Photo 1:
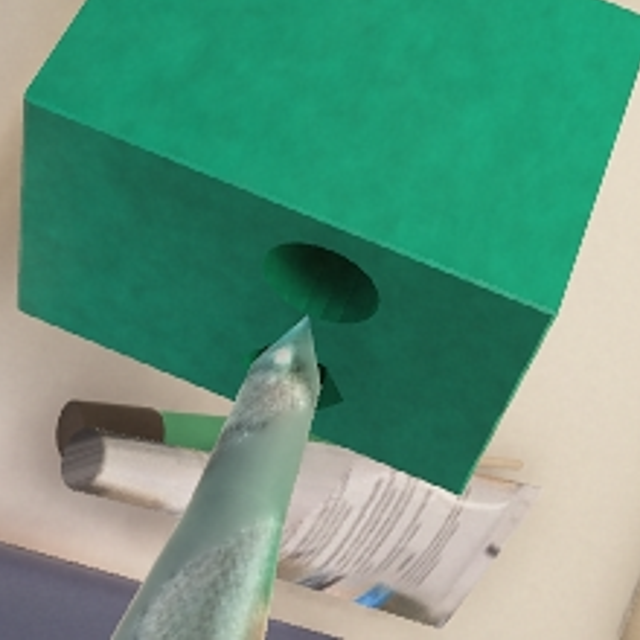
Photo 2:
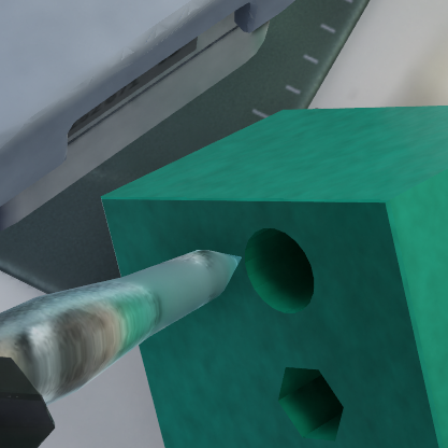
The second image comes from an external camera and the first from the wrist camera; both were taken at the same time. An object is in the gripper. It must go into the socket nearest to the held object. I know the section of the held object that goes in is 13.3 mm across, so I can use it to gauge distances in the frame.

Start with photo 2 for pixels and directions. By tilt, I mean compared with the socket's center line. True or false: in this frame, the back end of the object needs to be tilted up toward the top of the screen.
False
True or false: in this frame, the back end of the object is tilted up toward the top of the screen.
True
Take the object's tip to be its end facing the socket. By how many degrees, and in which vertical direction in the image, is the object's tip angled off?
1.9° down
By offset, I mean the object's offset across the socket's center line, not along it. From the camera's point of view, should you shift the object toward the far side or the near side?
The far side
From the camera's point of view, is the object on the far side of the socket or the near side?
The near side
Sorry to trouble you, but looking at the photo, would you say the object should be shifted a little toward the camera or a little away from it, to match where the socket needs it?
away
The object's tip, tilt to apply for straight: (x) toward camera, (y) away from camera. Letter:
x
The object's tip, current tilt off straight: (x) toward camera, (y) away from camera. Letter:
y
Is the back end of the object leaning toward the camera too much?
Yes
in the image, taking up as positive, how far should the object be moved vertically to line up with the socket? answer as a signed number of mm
-4.8 mm
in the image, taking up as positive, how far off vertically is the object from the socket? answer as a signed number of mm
+4.8 mm
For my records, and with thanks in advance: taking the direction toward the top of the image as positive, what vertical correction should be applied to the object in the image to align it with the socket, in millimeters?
-4.8 mm
